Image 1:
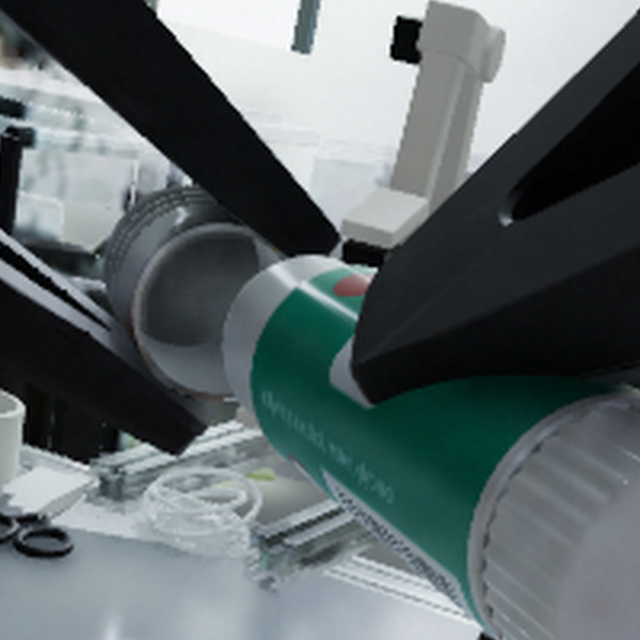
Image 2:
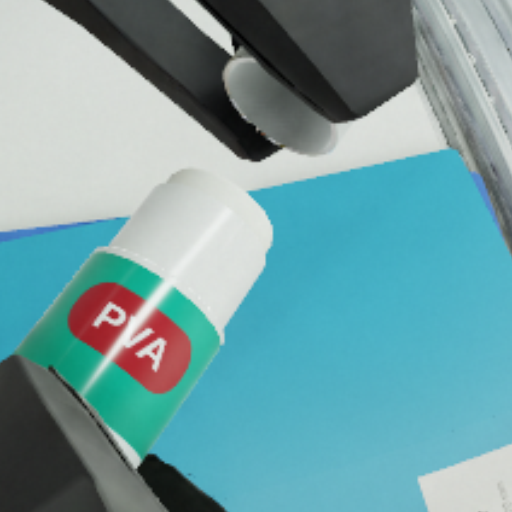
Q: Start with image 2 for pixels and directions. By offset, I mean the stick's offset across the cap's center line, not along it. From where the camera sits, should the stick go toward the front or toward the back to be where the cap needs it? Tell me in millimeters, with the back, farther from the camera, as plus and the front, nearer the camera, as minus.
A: +3.5 mm
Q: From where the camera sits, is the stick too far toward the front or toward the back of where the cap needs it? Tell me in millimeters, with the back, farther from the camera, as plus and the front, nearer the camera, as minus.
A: -3.5 mm
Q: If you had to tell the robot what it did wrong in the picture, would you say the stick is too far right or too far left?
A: I'd say it's too far right.
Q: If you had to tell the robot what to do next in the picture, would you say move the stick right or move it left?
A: I'd say move it left.
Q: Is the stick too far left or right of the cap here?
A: right
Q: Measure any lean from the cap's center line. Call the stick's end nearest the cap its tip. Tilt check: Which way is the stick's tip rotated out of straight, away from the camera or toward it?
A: The tip is rotated 5° away from the camera.
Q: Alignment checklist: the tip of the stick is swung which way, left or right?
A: left
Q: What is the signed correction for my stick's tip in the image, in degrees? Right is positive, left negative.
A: 2°
